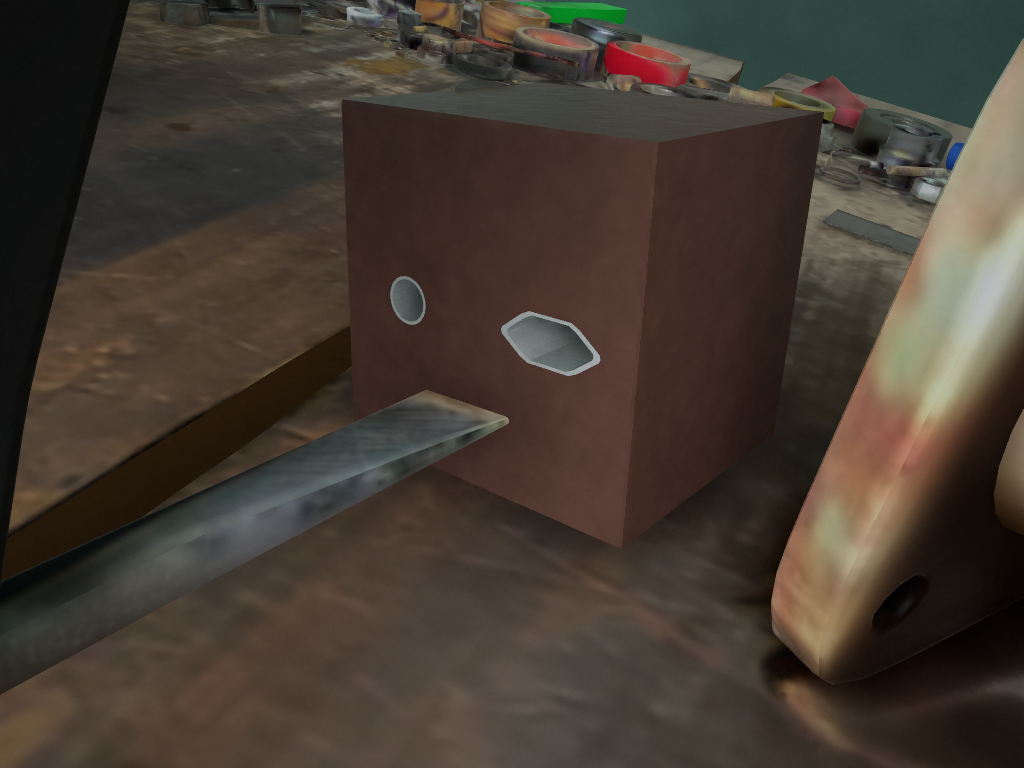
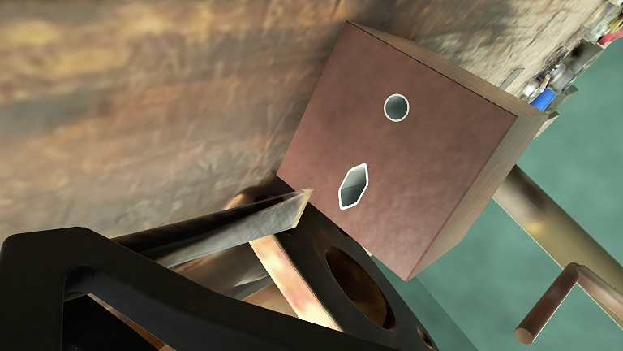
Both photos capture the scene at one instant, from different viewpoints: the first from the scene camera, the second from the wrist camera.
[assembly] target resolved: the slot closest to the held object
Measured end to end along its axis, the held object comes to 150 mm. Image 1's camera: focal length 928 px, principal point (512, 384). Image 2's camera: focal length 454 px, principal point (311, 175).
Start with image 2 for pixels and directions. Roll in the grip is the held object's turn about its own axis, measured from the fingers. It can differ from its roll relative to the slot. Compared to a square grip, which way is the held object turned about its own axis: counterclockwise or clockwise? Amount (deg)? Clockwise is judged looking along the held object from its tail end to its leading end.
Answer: clockwise, 1°
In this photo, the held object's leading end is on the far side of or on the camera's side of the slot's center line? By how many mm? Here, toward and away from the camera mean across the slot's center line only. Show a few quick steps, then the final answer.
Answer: Image 2: leading end at (303, 207), slot at (353, 187)
Image 1: leading end at (465, 406), slot at (548, 343)
Let g be the gap along the axis, d the offset away from image 2's camera, and s the offset downward in image 2
s ≈ 2.2 mm
In image 2 it looks 17.9 mm out along the axis: 0.52 g + 0.86 d - 0.01 s = 17.9
In image 1 it looks 15.0 mm out along the axis: 0.65 g - 0.22 d - 0.73 s = 15.0
Solving: g = 27.1 mm, d = 4.5 mm
Final answer: far side, 4.5 mm
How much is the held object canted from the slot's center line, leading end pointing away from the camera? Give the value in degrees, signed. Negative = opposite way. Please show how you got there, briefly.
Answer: Leading end at (303, 207)
50 mm back along its center line: (181, 242)
If it were straight, that would be at (184, 242)
The difference has a component of 3.3 px away from the camera
At about 2.52 px/mm, that's 3.3 / 2.52 = 1.3 mm
Its tail end leans asin(1.3 / 50) = 1° that way, so its leading end points towards the camera
Final answer: -1
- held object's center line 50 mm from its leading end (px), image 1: (166, 554)
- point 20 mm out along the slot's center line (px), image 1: (471, 375)
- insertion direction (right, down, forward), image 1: [0.63, -0.28, 0.72]
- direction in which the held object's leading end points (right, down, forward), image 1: [0.62, -0.31, 0.72]
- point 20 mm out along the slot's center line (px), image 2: (323, 194)
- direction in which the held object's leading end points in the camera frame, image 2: [0.60, -0.12, 0.79]
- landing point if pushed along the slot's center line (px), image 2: (344, 195)
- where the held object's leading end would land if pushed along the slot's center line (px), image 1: (571, 358)
